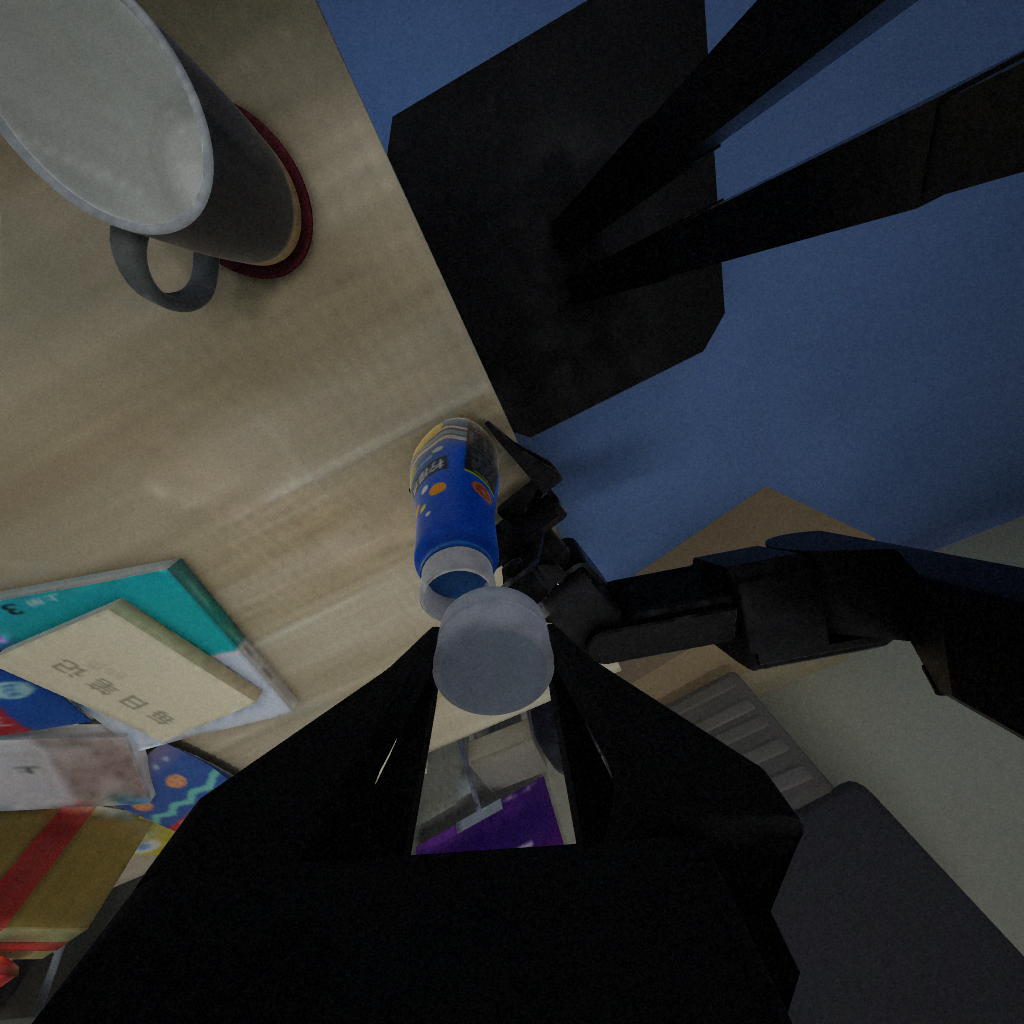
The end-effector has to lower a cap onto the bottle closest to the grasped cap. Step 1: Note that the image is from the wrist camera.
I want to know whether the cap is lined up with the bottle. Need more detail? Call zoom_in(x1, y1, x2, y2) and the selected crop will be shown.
zoom_in(360, 500, 580, 720)
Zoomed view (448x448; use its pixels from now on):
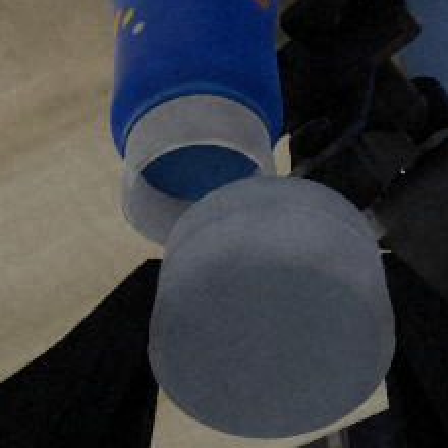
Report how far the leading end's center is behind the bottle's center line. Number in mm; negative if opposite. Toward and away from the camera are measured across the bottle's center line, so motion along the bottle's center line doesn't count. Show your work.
Leading end at x=272, y=267, bottle at x=200, y=197
Gap along the axis ≈ 24.2 mm
Pushed straight on, it lands at x=259, y=179
Its miss has a component of 10.9 px toward the viewer
Scale that way ≈ 3.38 px/mm
Offset = 10.9 / 3.38 = 3.2 mm
So: -3.2
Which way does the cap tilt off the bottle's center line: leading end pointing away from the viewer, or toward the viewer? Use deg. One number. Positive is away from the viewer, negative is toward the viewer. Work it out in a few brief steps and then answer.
If it were straight, the cap would be seen about 50° from end-on
It's seen about 40° from end-on
Its rear end leans 50 - 40 = 10° toward the viewer, so its leading end points away from the viewer
So: 10
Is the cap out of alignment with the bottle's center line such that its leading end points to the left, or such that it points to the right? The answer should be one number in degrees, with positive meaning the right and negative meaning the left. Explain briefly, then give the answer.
Leading end at x=272, y=267
20 mm back along its center line: x=273, y=352
If it were straight, that would be at x=286, y=365
The difference has a component of 12.3 px to the left
At about 6.19 px/mm, that's 12.3 / 6.19 = 2.0 mm
Its rear end leans asin(2.0 / 20) = 6° that way, so its leading end points to the right
So: 6
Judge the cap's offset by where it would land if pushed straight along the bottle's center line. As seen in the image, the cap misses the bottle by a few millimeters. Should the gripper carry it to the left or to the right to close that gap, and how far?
To the left, 13.4 mm
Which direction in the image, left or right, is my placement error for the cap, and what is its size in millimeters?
Right, 13.4 mm
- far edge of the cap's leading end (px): x=275, y=350
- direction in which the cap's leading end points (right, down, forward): [-0.06, -0.33, 0.94]
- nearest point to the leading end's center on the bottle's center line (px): x=202, y=288
